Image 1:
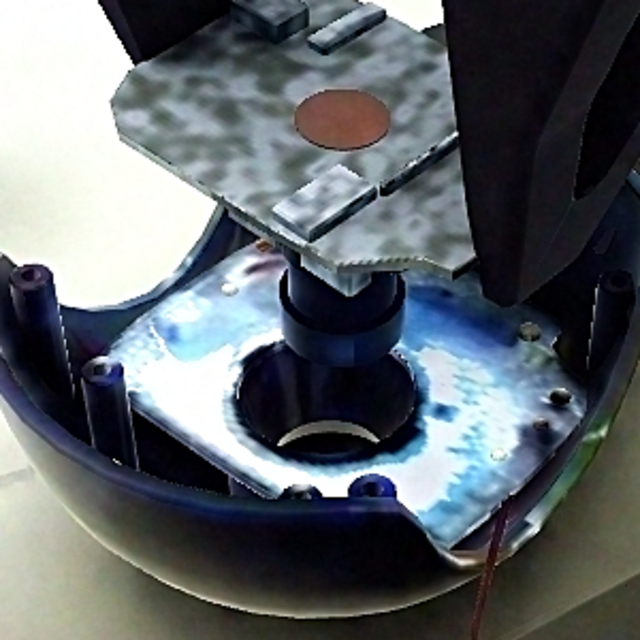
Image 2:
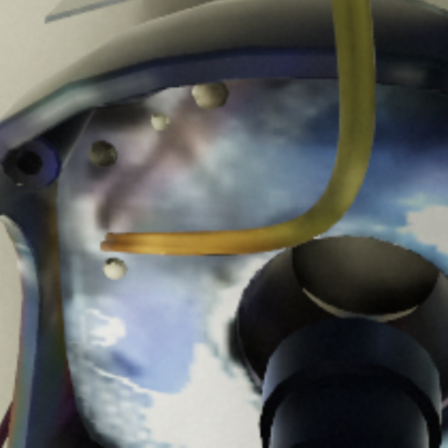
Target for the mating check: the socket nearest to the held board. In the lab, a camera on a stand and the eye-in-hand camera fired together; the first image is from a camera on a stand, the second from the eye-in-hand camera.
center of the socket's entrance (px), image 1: x=327, y=388
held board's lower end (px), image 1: x=342, y=324
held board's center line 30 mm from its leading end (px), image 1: x=342, y=142
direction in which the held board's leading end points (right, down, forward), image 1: [-0.04, 0.68, 0.74]
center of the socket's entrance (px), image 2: x=354, y=339
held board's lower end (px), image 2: x=352, y=383
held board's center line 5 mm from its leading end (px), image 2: x=350, y=421
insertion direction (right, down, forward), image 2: [0.14, -0.39, 0.91]
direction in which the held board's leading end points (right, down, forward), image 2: [0.09, -0.43, 0.90]
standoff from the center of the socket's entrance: 10.1 mm
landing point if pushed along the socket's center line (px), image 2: x=361, y=318
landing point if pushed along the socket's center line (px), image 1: x=343, y=381

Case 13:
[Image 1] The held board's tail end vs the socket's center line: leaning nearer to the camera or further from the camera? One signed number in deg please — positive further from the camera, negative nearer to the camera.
-4.0

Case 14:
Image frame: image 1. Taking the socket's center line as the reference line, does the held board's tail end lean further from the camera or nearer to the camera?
nearer

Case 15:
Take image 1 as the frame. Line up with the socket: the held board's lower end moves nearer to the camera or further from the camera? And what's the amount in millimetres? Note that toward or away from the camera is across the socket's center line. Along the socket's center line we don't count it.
nearer, 1.5 mm

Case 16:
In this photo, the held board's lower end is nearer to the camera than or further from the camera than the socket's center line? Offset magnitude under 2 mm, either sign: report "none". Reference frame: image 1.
none

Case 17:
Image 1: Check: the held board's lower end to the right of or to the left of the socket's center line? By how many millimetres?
right, 2.2 mm

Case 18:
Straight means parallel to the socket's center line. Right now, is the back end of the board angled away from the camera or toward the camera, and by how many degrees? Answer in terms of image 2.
Away from the camera, 2.0 degrees

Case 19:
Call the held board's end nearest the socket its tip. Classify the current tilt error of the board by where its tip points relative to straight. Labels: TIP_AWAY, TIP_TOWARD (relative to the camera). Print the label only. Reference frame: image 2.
TIP_TOWARD
